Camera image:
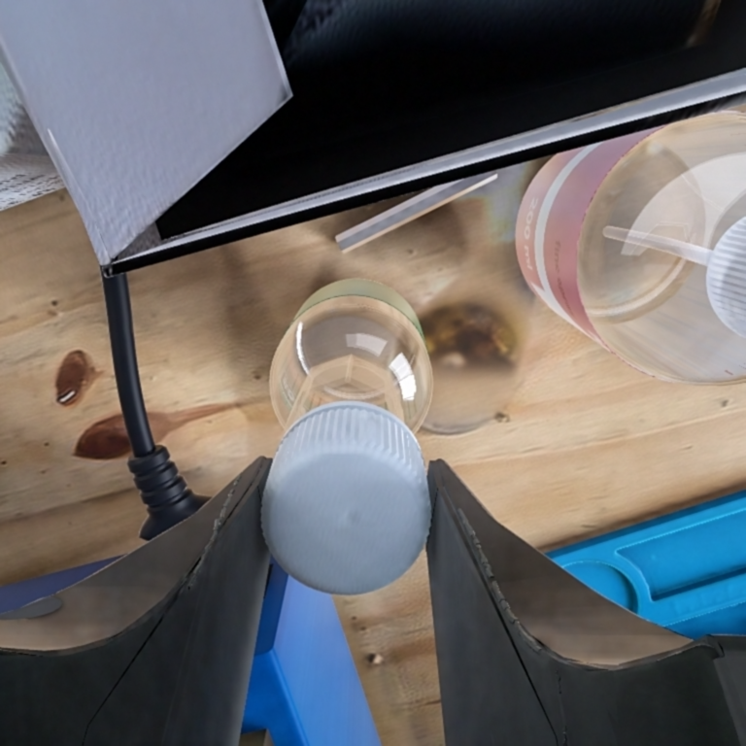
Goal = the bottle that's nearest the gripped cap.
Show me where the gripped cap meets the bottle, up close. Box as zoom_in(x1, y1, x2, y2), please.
zoom_in(170, 340, 440, 610)
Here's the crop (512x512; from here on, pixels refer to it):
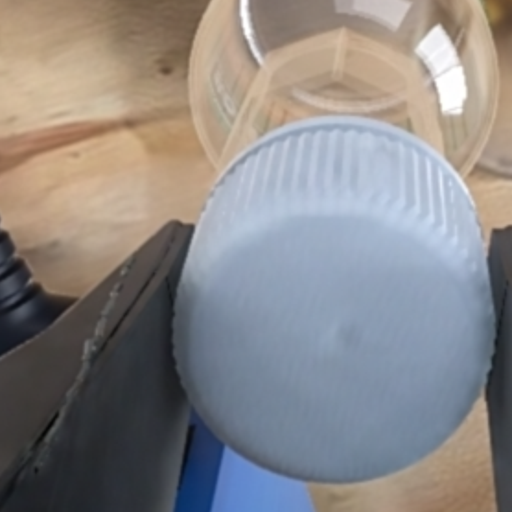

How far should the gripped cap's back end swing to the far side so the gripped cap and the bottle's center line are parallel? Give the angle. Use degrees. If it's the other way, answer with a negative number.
0

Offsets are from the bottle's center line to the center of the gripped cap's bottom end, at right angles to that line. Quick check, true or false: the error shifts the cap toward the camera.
False

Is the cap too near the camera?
No

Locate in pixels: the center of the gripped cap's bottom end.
[339, 250]

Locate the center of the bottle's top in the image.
[330, 180]

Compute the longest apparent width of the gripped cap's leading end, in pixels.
285

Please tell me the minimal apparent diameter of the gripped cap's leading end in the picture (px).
263

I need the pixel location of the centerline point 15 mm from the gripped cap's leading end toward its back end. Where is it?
[335, 309]

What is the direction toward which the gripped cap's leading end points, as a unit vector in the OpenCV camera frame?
[0.00, -0.26, 0.96]

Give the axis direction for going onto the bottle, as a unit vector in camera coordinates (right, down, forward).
[0.00, -0.26, 0.97]

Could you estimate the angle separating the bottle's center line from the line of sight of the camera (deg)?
20

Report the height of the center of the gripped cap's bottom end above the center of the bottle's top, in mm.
6.0

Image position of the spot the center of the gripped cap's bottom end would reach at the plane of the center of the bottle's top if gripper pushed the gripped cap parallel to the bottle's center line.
[341, 230]
